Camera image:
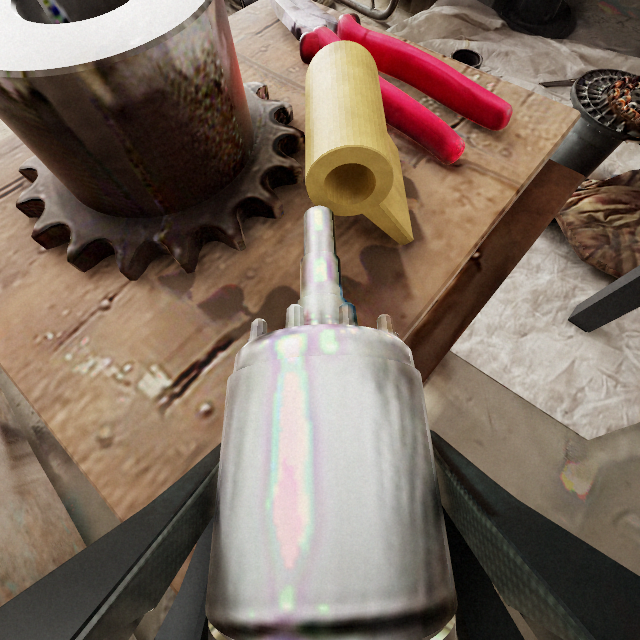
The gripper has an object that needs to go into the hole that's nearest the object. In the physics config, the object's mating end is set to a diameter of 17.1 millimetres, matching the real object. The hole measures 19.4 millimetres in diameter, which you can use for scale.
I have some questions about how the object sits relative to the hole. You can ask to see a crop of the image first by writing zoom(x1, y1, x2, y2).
zoom(180, 20, 500, 340)
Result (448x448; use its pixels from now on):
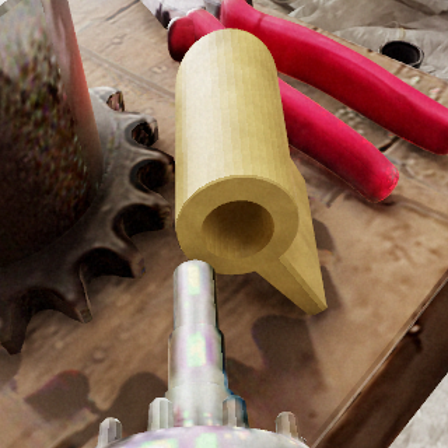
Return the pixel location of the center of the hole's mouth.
(237, 232)
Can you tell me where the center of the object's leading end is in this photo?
(194, 273)
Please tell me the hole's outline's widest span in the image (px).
74 px
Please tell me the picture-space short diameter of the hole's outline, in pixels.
58 px
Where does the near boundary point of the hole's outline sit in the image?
(237, 200)
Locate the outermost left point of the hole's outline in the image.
(200, 234)
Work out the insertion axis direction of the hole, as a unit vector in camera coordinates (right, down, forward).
[-0.02, -0.91, 0.41]
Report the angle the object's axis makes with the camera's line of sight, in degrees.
47.1°
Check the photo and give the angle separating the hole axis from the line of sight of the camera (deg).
43.3°
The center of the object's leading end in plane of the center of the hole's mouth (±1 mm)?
no
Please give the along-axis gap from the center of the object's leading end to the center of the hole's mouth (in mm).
9.8 mm
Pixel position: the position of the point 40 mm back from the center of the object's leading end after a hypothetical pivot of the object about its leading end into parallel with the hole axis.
(197, 409)
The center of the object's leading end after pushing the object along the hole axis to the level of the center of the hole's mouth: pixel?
(194, 245)
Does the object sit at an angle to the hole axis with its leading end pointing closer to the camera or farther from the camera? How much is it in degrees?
farther, 0.5°
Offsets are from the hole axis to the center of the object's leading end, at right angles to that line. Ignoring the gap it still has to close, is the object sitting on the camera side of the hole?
No
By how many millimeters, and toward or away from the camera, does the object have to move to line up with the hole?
3.6 mm toward the camera.
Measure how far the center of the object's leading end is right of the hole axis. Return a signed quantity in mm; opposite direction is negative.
-11.8
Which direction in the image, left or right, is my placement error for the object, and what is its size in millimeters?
Left, 11.8 mm
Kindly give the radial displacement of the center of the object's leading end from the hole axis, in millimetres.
12.3 mm
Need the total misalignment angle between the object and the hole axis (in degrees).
0.6°
